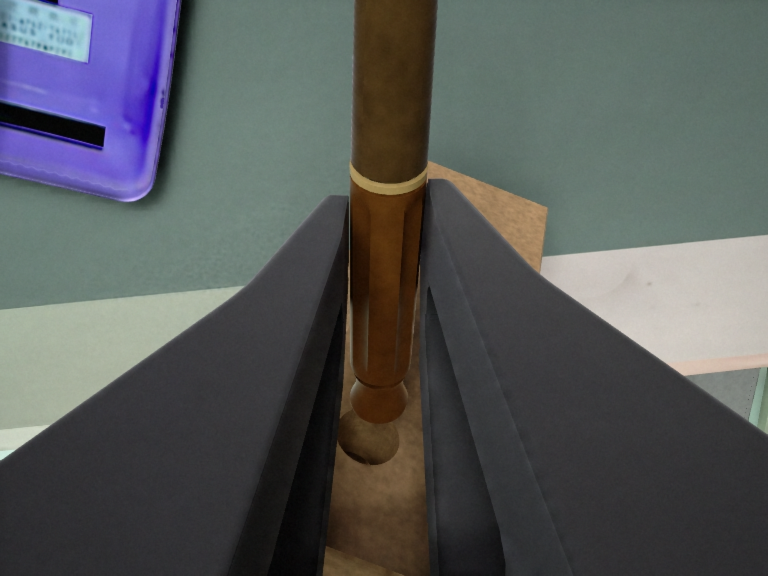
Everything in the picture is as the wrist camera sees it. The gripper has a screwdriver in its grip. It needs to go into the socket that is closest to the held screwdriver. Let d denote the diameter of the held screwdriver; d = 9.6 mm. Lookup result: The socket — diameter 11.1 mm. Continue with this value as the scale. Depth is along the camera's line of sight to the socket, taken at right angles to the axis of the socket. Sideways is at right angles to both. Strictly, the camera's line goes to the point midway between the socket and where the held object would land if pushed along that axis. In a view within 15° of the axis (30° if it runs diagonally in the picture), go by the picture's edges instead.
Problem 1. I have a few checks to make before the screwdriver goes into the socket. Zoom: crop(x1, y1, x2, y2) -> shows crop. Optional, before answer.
crop(260, 260, 550, 550)
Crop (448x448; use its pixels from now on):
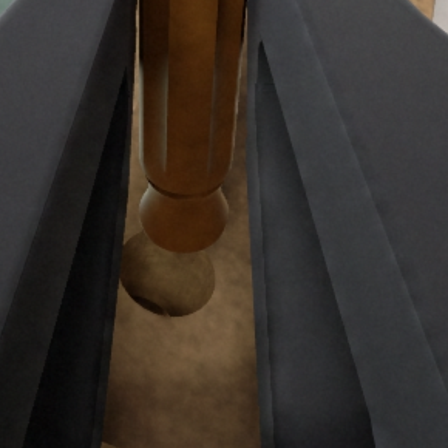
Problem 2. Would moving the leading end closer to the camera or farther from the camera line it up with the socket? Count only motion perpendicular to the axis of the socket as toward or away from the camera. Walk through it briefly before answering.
Leading end at (183, 218), socket at (166, 271)
Gap along the axis ≈ 5.7 mm
Pushed straight in, it lands at (169, 247)
Its miss has a component of 22.3 px farther from the camera
Scale that way ≈ 7.43 px/mm
Offset = 22.3 / 7.43 = 3.0 mm
=> closer
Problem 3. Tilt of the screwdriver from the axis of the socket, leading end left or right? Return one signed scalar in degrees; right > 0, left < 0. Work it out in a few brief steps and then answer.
Leading end at (183, 218)
20 mm back along its center line: (188, 94)
If it were straight, that would be at (240, 101)
The difference has a component of 49.3 px left
At about 10.45 px/mm, that's 49.3 / 10.45 = 4.7 mm
Its back end leans asin(4.7 / 20) = 14° that way, so its leading end points right
=> 14
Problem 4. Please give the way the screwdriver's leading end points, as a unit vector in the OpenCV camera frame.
[-0.03, 0.70, 0.71]
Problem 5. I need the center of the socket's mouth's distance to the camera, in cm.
12.8 cm
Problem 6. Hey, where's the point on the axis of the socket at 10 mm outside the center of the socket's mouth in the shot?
(192, 220)
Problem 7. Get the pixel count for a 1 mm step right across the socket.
9.2
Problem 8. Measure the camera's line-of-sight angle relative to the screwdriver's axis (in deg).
36°
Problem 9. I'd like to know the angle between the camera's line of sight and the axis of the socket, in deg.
36°
